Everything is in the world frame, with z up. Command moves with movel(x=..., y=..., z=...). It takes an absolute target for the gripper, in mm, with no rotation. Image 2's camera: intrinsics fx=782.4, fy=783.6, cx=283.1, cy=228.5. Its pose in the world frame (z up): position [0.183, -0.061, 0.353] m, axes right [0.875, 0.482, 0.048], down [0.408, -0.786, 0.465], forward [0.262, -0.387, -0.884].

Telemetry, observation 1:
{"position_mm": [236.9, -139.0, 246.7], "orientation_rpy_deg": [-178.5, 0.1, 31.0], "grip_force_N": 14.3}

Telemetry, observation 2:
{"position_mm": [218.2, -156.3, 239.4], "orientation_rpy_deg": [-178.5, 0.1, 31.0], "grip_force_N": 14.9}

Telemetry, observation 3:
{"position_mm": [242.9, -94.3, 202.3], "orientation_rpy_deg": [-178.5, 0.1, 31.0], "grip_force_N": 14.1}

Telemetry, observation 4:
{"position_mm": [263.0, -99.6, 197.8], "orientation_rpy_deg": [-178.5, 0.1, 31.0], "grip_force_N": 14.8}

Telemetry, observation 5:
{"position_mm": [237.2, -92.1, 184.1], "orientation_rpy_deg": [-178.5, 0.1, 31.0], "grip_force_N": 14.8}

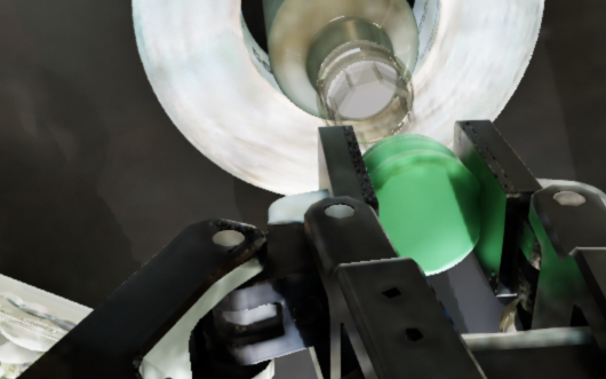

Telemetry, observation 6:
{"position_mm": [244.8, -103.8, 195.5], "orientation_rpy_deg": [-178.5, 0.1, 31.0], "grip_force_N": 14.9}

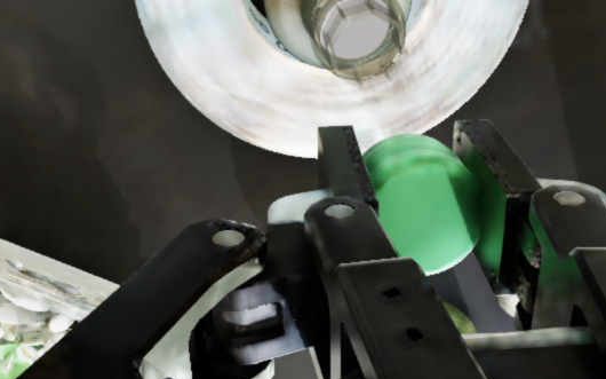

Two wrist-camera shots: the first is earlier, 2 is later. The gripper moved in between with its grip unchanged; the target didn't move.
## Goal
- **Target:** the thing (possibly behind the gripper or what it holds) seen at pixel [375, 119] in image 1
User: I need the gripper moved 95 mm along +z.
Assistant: movel(x=244.8, y=-103.8, z=290.5)

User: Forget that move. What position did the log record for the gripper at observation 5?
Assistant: [237.2, -92.1, 184.1]

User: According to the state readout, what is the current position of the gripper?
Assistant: [244.8, -103.8, 195.5]

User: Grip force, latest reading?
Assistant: 14.9 N
